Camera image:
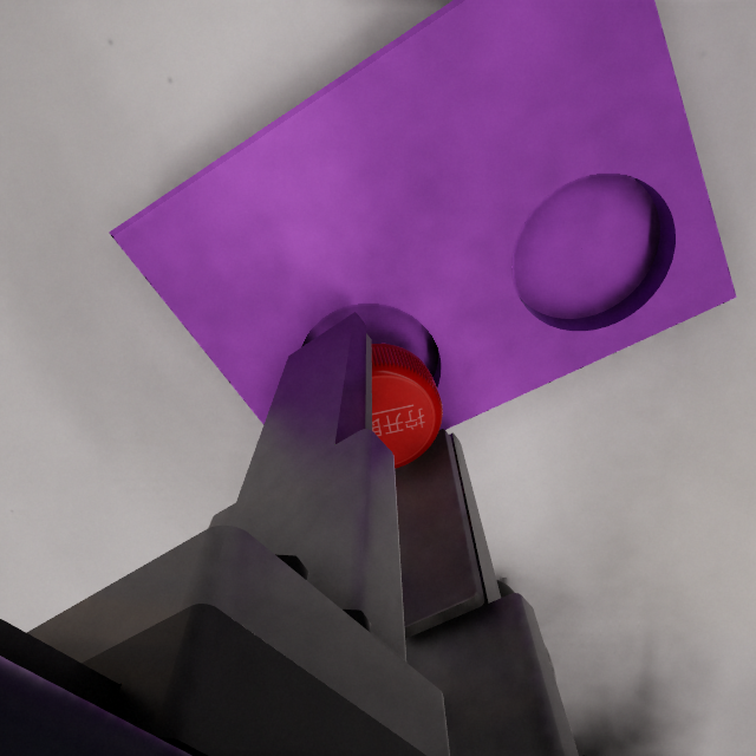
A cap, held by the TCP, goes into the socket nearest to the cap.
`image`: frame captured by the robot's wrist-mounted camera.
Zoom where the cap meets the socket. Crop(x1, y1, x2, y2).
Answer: crop(260, 250, 570, 560)
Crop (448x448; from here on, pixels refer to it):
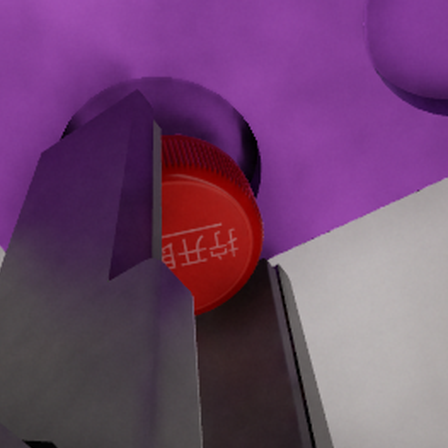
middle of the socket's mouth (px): (158, 174)
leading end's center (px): (166, 212)
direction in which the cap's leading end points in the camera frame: [-0.12, -0.46, 0.88]
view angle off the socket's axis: 28°
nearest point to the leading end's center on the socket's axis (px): (157, 179)
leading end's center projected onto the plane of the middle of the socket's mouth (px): (166, 206)
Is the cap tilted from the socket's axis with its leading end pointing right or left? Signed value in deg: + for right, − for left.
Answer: -7
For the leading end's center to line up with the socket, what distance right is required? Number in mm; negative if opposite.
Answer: -1.7
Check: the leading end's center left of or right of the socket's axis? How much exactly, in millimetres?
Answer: right, 1.7 mm
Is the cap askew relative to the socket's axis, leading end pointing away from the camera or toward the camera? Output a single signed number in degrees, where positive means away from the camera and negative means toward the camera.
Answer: 2
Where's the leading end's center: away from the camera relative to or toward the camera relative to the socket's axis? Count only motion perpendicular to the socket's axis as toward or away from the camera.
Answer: away
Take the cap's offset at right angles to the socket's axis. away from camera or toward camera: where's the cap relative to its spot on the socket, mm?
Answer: away from camera, 6.3 mm
